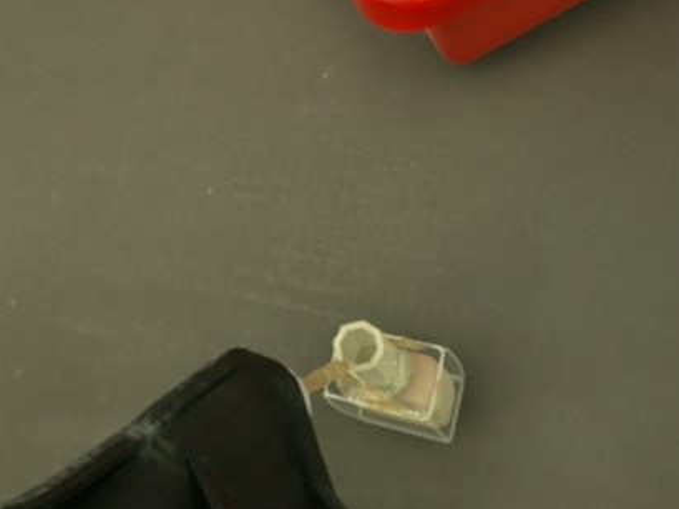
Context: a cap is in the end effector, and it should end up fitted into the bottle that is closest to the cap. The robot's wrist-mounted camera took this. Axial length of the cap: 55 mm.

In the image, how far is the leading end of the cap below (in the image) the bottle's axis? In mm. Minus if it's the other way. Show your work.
Leading end at [345, 364], bottle at [358, 346]
Gap along the axis ≈ 2.5 mm
Pushed straight in, it lands at [348, 367]
Its miss has a component of 20.0 px toward the bottom of the picture
Scale that way ≈ 4.68 px/mm
Offset = 20.0 / 4.68 = 4.3 mm
So: 4.3

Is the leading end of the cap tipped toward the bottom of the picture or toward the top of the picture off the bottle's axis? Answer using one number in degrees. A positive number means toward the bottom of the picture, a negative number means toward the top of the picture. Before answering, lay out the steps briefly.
Leading end at [345, 364]
10 mm back along its center line: [321, 377]
If it were straight, that would be at [333, 354]
The difference has a component of 20.5 px toward the bottom of the picture
At about 4.98 px/mm, that's 20.5 / 4.98 = 4.1 mm
Its rear end leans asin(4.1 / 10) = 24° that way, so its leading end points toward the top of the picture
So: -24

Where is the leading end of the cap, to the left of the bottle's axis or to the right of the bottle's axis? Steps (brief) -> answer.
Leading end at [345, 364], bottle at [358, 346]
Gap along the axis ≈ 2.5 mm
Pushed straight in, it lands at [348, 367]
Its miss has a component of 11.9 px left
Scale that way ≈ 4.63 px/mm
Offset = 11.9 / 4.63 = 2.6 mm
So: left

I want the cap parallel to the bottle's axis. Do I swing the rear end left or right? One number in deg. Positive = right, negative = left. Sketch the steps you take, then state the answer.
Leading end at [345, 364]
10 mm back along its center line: [321, 377]
If it were straight, that would be at [333, 354]
The difference has a component of 14.5 px left
At about 4.86 px/mm, that's 14.5 / 4.86 = 3.0 mm
Its rear end leans asin(3.0 / 10) = 17° that way, so its leading end points right
So: 17
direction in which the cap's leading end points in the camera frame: [0.58, -0.09, 0.81]
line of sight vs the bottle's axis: 18 degrees
